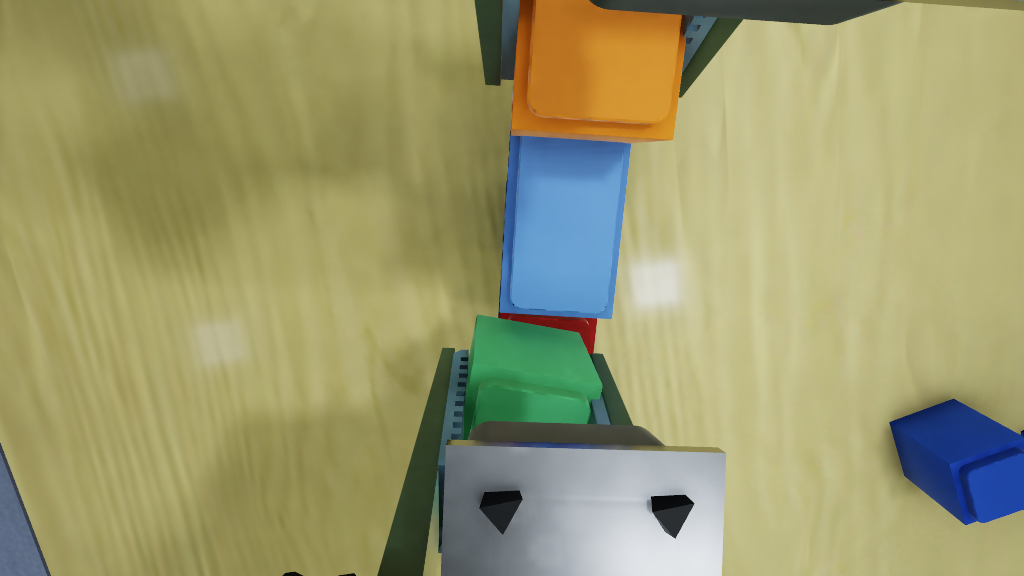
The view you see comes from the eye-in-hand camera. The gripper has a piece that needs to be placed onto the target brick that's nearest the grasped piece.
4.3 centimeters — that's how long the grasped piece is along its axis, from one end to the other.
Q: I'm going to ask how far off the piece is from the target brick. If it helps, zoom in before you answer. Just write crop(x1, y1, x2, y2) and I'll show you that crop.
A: crop(420, 240, 630, 450)
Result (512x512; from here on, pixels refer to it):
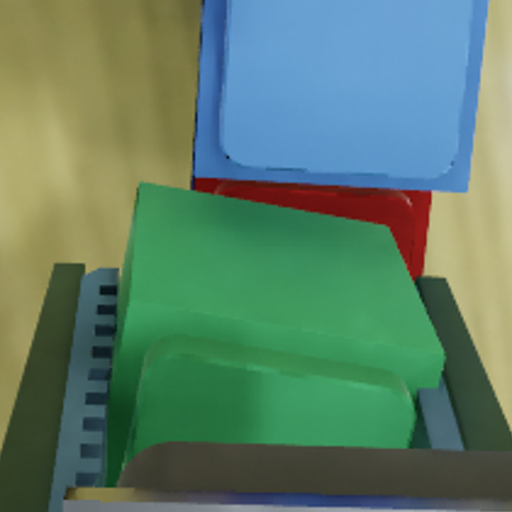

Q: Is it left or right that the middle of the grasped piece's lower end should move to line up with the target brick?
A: right

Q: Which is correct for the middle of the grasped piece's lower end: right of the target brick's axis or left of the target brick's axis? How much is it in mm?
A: 9 mm left

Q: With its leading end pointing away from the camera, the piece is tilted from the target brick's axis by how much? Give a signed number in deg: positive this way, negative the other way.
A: -2

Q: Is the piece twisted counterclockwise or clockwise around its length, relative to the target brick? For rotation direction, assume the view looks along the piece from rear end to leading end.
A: clockwise

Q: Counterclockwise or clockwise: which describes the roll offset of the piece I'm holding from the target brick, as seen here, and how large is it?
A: Clockwise, 7°.

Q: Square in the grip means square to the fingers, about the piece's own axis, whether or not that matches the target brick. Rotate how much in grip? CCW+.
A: +9°

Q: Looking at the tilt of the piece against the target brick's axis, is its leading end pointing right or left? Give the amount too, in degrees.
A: 1° left
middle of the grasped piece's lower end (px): (239, 320)
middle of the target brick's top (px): (308, 288)
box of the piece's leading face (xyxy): [94, 180, 389, 451]
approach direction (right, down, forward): [-0.01, -0.23, 0.97]
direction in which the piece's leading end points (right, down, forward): [-0.03, -0.26, 0.97]
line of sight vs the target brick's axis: 21°
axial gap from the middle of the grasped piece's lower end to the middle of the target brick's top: 7 mm
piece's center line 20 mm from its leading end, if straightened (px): (243, 385)
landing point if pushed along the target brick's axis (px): (238, 299)
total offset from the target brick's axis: 9 mm
